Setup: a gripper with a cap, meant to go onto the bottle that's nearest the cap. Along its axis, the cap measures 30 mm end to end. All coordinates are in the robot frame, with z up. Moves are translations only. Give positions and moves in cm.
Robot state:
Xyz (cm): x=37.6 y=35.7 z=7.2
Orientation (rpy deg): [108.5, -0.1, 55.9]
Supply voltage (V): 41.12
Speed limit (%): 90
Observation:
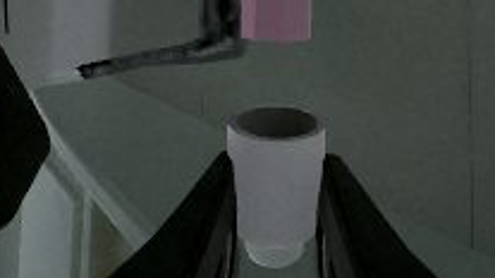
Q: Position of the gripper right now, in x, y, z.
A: x=37.6 y=35.7 z=7.2
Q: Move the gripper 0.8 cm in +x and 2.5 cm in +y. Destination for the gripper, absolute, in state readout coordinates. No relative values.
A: x=38.4 y=38.2 z=7.2
